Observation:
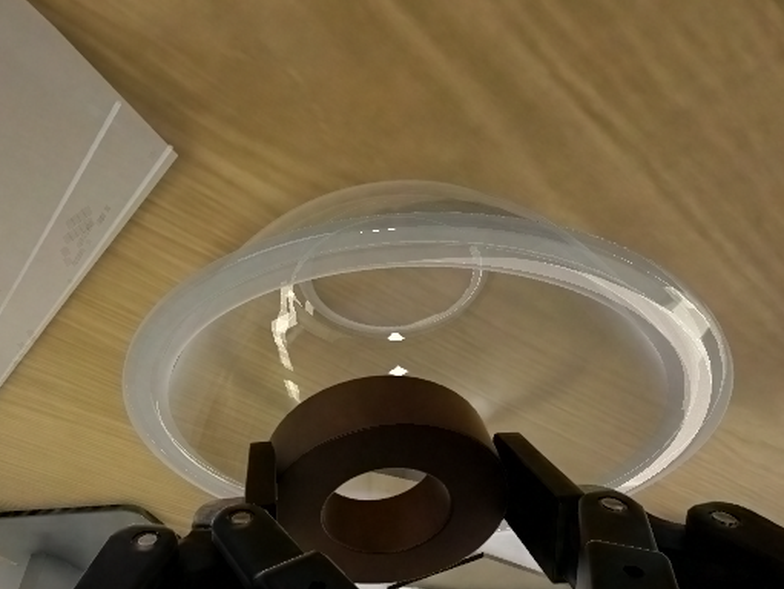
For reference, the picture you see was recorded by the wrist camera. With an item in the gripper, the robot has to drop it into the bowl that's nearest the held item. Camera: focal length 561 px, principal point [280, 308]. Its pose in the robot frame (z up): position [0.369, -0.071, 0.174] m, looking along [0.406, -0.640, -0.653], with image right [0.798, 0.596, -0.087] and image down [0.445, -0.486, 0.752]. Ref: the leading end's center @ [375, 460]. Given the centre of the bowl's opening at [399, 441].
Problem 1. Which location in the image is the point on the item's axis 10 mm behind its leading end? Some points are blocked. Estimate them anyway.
[381, 487]

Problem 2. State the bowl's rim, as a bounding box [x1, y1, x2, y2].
[153, 265, 689, 531]

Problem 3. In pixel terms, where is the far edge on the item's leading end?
[383, 529]

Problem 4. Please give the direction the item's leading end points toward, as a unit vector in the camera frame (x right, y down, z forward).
[-0.03, -0.54, 0.84]

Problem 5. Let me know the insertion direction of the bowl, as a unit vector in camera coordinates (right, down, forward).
[0.09, -0.75, 0.65]

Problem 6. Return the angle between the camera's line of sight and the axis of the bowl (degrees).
62

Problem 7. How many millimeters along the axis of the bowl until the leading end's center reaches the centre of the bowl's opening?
12 mm

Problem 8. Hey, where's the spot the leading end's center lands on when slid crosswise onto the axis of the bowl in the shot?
[401, 476]

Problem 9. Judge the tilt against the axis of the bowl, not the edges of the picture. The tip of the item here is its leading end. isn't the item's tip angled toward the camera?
no

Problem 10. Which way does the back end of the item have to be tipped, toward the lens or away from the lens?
Away from the lens

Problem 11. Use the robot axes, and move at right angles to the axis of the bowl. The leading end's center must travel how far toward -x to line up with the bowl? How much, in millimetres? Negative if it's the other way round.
-13

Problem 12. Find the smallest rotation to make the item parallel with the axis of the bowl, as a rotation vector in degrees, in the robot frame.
[17, 5, 0]

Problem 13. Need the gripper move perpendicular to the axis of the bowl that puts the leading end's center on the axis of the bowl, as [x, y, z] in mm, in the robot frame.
[13.0, -1.8, 0.0]

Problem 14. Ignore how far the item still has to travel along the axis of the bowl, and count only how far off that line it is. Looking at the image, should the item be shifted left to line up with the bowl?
No

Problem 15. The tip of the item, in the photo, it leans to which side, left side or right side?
left

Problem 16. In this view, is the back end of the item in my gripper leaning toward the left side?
No

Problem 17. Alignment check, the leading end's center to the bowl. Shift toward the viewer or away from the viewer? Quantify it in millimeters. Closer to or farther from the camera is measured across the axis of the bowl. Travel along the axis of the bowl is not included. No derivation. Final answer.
11 mm away

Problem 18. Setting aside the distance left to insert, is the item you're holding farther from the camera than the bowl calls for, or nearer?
Nearer
